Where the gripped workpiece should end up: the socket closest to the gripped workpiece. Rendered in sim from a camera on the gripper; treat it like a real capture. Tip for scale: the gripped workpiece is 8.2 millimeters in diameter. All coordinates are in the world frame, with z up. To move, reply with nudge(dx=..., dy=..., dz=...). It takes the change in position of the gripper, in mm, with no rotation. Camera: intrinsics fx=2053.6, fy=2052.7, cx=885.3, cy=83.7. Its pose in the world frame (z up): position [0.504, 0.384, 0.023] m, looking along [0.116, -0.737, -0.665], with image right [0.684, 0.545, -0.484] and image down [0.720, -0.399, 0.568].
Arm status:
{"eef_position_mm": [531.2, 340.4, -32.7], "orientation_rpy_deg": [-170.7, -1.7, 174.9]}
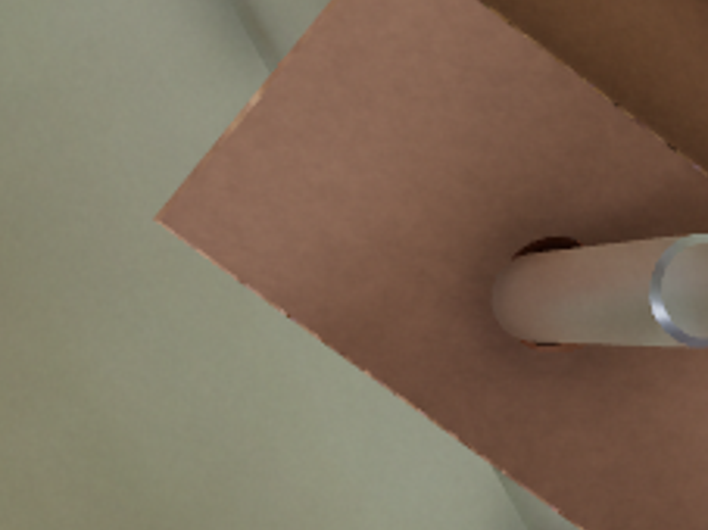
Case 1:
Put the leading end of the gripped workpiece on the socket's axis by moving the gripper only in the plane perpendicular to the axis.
nudge(dx=1.4, dy=0.8, dz=-1.4)
